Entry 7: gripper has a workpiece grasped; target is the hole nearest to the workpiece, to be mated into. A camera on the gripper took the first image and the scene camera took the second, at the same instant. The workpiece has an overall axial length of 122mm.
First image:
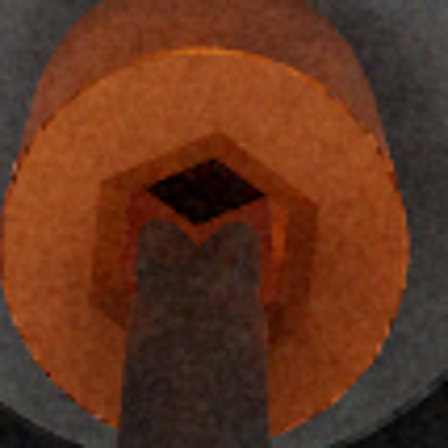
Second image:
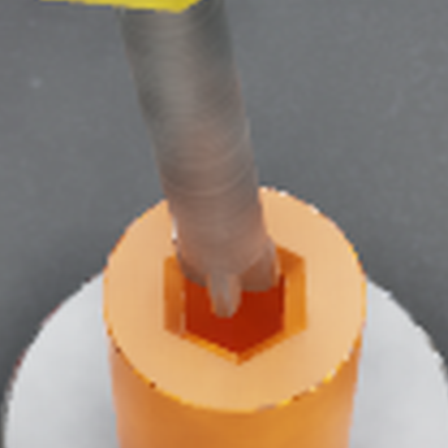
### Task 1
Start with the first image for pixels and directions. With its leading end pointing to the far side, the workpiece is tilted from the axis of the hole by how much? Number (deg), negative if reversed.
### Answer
-7.4
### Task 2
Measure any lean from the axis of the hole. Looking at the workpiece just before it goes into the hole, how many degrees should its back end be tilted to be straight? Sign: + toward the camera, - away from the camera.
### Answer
+7.4°
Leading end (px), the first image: (198, 264)
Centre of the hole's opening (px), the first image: (203, 255)
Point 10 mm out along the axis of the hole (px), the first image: (203, 297)
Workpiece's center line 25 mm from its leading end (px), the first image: (194, 431)
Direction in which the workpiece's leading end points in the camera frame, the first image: [-0.01, -0.53, 0.85]
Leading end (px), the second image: (232, 282)
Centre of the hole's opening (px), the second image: (235, 293)
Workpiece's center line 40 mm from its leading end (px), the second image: (183, 66)
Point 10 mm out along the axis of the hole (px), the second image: (236, 242)
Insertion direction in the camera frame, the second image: [-0.14, 0.45, 0.88]
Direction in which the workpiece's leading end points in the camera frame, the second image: [-0.04, 0.38, 0.92]
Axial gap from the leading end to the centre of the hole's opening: 1.9 mm
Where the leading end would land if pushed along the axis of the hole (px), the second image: (232, 291)
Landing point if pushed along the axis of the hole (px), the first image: (198, 257)
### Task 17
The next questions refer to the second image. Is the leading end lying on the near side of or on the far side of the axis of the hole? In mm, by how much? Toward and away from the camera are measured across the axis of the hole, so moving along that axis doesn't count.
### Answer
Far side, 0.2 mm
